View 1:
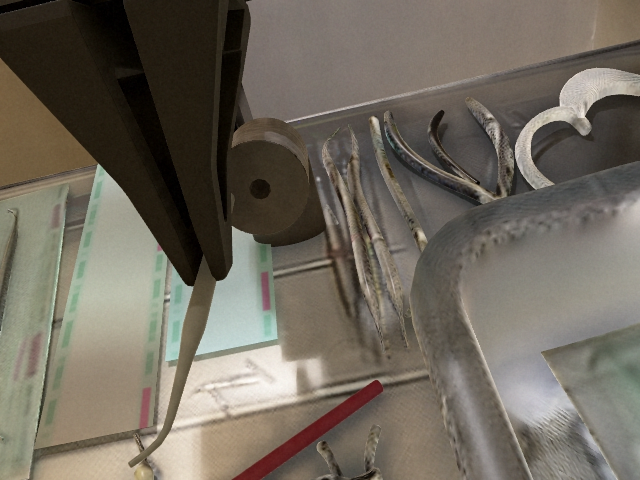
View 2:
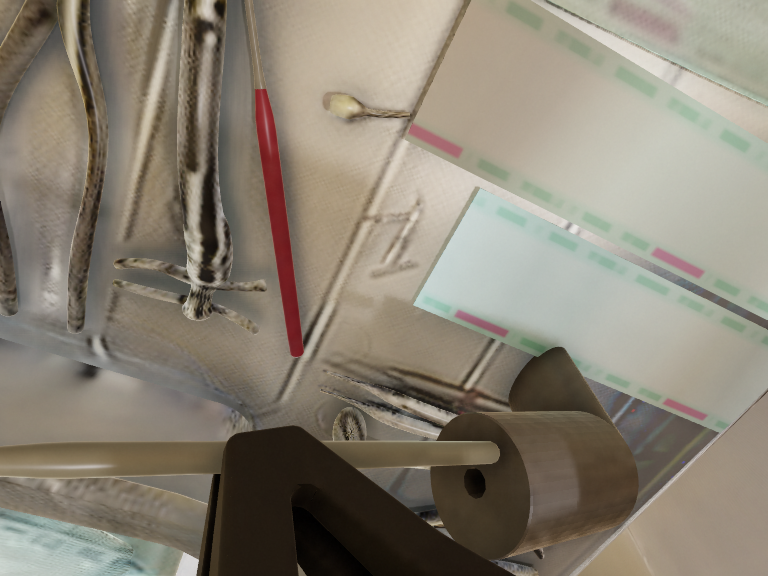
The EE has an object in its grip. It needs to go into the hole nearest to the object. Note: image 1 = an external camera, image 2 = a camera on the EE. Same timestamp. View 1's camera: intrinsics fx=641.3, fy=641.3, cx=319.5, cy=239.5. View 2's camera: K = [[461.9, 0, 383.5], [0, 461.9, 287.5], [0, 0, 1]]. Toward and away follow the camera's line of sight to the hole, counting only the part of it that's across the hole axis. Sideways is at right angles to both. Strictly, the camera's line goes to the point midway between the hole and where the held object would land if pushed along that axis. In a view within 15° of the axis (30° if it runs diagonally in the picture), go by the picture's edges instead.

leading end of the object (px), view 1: (227, 197)
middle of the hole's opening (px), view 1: (260, 189)
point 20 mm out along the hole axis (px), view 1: (256, 205)
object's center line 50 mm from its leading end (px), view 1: (212, 254)
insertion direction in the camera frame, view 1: [-0.03, -0.34, 0.94]
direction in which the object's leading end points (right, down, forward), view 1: [-0.04, -0.40, 0.92]
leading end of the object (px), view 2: (493, 452)
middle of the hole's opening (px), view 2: (474, 482)
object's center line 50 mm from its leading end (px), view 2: (312, 455)
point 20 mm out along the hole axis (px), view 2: (416, 490)
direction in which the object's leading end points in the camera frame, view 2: [0.84, 0.17, 0.52]
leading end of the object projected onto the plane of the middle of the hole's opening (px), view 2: (498, 452)
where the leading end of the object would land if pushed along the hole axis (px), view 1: (228, 196)
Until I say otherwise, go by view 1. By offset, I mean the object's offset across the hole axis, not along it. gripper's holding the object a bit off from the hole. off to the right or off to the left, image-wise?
to the left
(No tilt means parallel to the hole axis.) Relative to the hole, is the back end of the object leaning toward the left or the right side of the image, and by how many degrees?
Toward the right side, 2 degrees
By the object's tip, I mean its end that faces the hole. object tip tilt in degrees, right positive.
-2
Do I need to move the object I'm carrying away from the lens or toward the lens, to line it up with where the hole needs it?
I need to move it toward the lens.
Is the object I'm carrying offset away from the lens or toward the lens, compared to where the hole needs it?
It's offset away from the lens.
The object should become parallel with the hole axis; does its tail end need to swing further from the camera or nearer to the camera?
nearer
